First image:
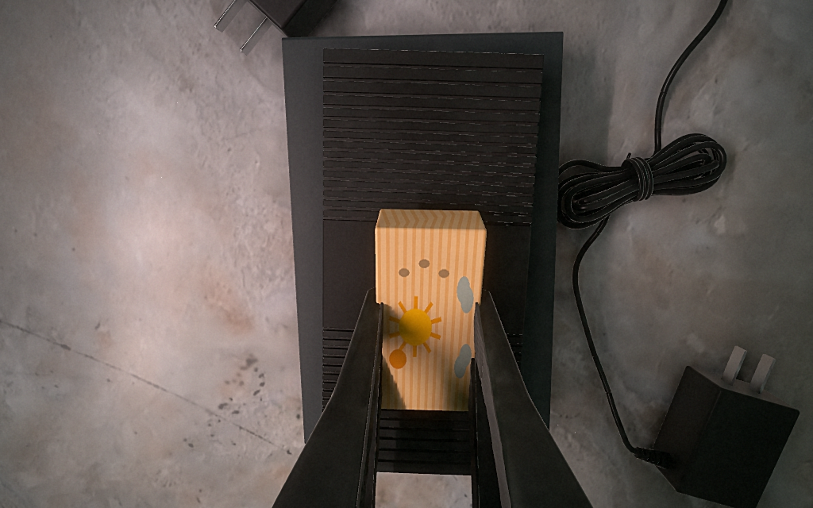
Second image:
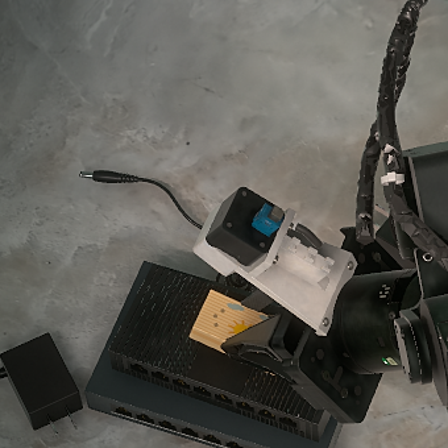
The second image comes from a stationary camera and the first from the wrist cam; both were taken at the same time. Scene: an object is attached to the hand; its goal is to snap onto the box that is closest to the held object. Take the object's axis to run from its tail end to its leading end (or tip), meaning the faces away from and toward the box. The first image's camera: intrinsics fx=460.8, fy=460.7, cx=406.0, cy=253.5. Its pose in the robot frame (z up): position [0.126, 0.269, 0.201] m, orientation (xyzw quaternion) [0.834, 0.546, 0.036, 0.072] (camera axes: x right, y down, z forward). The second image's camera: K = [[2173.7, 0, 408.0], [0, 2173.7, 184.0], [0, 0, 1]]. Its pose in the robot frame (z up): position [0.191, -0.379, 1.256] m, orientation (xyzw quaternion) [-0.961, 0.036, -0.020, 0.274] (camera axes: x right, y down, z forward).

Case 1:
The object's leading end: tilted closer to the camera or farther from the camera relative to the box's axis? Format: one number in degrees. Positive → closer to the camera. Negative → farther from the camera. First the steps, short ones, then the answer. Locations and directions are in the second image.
Leading end at (240, 337)
10 mm back along its center line: (243, 331)
If it were straight, that would be at (239, 330)
The difference has a component of 1.6 px closer to the camera
At about 1.43 px/mm, that's 1.6 / 1.43 = 1.1 mm
Its tail end leans asin(1.1 / 10) = 6° that way, so its leading end points farther from the camera
Answer: -6
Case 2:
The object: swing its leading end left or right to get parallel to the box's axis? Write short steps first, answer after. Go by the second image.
Leading end at (240, 337)
10 mm back along its center line: (243, 331)
If it were straight, that would be at (239, 330)
The difference has a component of 3.4 px right
At about 1.63 px/mm, that's 3.4 / 1.63 = 2.1 mm
Its tail end leans asin(2.1 / 10) = 12° that way, so its leading end points left
Answer: right
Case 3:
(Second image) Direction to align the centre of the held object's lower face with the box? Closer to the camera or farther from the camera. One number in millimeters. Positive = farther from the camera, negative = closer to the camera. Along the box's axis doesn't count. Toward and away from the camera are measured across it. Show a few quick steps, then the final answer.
The second image: leading end at (240, 337), box at (233, 342)
The first image: leading end at (426, 299), box at (424, 278)
Let g be the gap along the axis, d the offset away from the second image's camera, and s the offset to the right in the second image
s ≈ 4.5 mm
In the second image it looks 2.2 mm out along the axis: 0.47 g + 0.88 d = 2.2
In the first image it looks 0.0 mm across the axis (right is positive): 0.93 d + 0.36 s = 0.0
Solving: g = 7.9 mm, d = -1.7 mm
Answer: 1.7
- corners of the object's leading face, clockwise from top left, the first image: (380, 208), (479, 210), (466, 377), (381, 374)
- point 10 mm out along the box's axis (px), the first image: (425, 285)
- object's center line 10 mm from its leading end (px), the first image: (427, 315)
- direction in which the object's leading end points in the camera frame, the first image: [0.03, -0.39, 0.92]
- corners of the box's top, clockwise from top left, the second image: (152, 262), (358, 333), (318, 425), (107, 350)
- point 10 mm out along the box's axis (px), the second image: (232, 334)
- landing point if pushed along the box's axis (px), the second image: (241, 343)
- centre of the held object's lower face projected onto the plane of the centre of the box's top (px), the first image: (426, 292)
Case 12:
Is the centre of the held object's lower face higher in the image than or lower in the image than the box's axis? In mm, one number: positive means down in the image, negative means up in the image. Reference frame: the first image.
4.9
